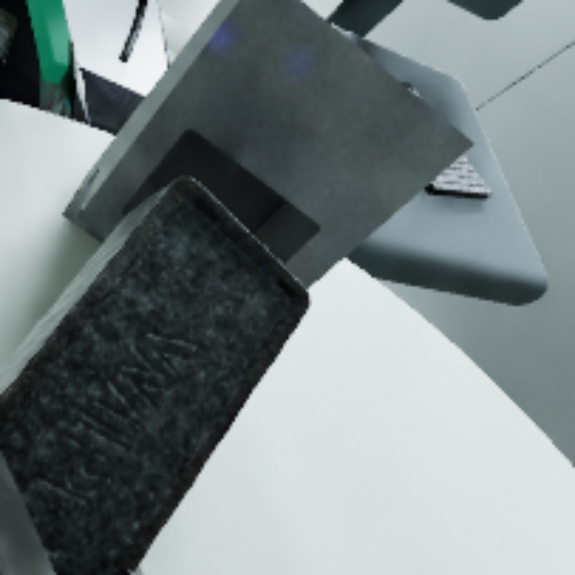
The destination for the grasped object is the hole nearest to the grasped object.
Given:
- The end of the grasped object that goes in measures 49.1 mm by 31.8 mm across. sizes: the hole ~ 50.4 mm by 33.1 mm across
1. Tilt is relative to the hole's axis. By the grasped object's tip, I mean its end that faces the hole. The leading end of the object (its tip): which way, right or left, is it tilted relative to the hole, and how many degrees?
Right, 32°
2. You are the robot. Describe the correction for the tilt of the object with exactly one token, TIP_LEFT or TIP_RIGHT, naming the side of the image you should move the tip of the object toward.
TIP_LEFT
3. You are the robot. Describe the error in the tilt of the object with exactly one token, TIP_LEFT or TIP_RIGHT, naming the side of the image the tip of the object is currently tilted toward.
TIP_RIGHT
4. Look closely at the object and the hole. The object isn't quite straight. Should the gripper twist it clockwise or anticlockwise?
anticlockwise
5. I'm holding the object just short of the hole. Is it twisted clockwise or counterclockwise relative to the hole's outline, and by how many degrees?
Clockwise, 5 degrees.
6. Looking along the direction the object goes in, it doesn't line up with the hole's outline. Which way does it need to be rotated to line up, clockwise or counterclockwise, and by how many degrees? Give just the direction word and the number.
counterclockwise 5
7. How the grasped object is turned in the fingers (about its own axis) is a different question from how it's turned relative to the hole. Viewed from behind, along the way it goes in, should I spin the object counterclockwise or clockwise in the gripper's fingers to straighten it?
counterclockwise
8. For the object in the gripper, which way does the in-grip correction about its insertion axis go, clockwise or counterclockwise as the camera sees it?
counterclockwise
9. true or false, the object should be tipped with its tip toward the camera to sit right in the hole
false
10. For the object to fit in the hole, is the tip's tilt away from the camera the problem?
No
